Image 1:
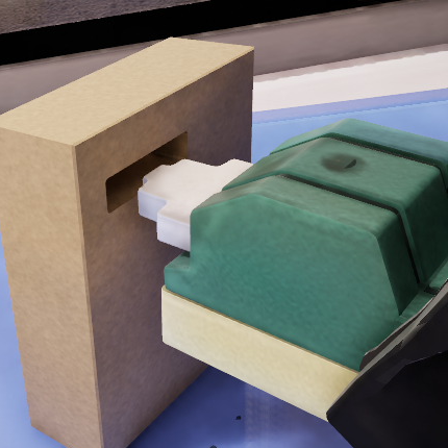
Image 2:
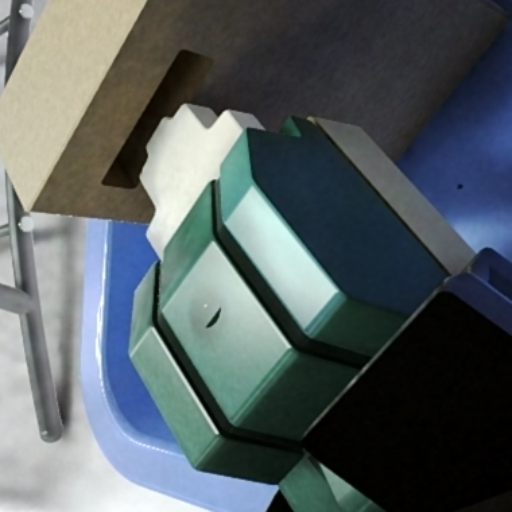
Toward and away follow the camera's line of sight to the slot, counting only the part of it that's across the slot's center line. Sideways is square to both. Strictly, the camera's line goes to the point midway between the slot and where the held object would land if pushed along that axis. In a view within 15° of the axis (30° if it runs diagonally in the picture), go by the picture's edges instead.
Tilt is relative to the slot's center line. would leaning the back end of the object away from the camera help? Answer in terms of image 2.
no
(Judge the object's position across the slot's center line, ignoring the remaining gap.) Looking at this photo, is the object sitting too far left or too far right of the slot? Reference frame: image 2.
It's sitting too far right.
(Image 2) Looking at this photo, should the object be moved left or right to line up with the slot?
It should be moved left.
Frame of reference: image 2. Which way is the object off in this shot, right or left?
It's off to the right.
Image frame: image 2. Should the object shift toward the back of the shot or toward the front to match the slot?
Toward the front
